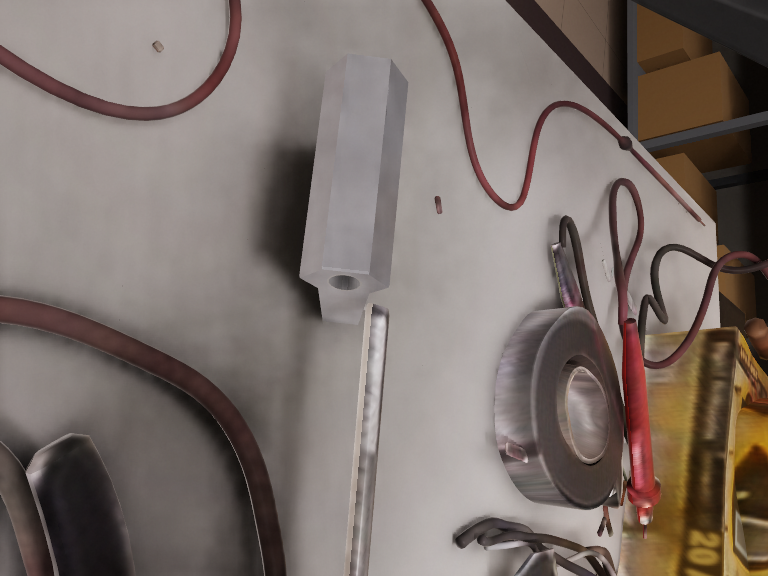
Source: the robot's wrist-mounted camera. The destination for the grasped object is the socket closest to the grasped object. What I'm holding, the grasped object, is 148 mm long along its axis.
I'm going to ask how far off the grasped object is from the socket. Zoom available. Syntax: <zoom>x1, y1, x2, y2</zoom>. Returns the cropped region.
<zoom>290, 200, 550, 460</zoom>
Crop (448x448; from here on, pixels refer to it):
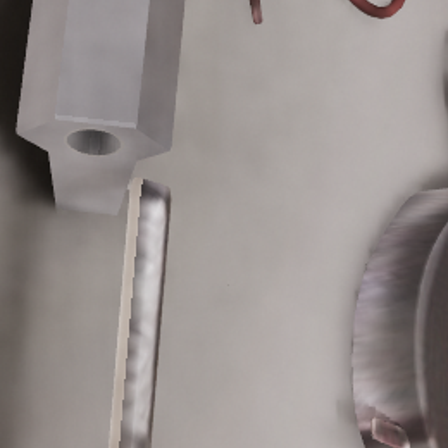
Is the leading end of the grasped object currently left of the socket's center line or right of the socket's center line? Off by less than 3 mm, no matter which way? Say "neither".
right
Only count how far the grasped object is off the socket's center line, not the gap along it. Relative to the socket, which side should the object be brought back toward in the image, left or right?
Left
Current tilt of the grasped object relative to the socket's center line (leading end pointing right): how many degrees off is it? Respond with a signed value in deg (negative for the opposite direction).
-0.9
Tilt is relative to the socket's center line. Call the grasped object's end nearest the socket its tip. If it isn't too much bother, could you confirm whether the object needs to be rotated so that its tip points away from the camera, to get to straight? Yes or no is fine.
Yes
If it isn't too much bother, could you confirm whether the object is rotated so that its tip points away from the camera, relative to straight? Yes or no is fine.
No
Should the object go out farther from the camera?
No
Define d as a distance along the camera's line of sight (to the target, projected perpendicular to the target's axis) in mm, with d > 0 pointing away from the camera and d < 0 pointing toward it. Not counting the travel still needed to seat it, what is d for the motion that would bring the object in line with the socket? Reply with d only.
-8.8
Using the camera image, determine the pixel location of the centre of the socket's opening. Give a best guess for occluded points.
[93, 142]
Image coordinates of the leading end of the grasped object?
[150, 177]
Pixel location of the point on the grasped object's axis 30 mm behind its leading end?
[132, 401]
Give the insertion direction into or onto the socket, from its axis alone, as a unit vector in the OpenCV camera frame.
[0.09, -0.96, 0.27]
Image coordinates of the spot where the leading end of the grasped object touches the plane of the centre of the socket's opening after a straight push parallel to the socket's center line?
[152, 166]
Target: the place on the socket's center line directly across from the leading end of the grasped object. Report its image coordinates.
[92, 154]
